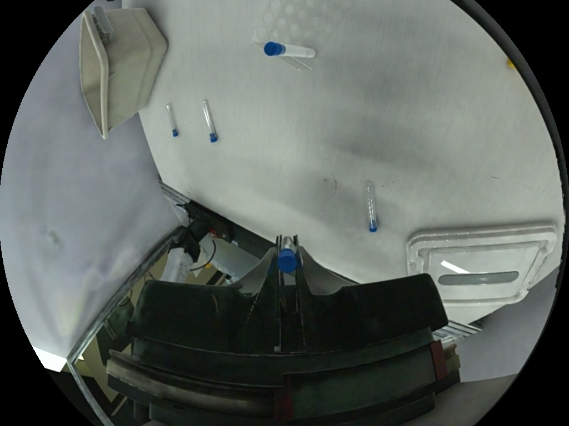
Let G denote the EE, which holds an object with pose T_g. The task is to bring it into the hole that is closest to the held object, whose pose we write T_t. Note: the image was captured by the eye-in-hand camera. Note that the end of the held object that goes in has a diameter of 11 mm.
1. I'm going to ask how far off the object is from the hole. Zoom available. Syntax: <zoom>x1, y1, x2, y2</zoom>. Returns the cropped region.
<zoom>220, 200, 320, 300</zoom>
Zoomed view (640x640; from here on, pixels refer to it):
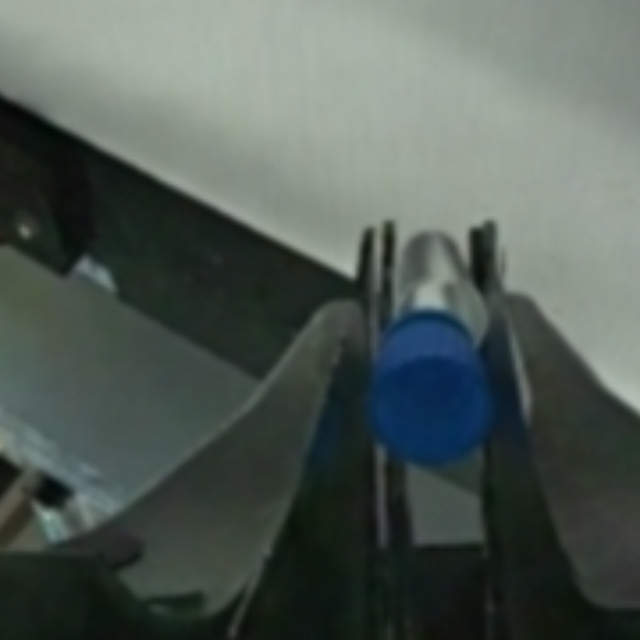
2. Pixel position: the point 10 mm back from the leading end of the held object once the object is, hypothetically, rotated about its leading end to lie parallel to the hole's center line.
[428, 362]
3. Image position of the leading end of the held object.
[427, 346]
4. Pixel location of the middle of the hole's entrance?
[440, 319]
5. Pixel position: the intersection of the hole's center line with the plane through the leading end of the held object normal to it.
[445, 348]
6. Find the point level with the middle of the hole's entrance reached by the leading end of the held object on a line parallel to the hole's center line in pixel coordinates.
[424, 317]
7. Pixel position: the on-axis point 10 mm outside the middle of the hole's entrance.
[442, 332]
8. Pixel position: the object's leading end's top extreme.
[427, 302]
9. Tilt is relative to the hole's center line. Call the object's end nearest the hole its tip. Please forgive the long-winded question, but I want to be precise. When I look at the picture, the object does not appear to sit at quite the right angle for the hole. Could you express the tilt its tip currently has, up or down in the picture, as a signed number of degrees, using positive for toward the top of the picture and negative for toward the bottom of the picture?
+14°
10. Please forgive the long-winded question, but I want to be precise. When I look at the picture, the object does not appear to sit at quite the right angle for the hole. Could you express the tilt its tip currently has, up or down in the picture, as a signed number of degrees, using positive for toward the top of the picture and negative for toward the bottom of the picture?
+14°
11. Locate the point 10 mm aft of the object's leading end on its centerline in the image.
[429, 384]
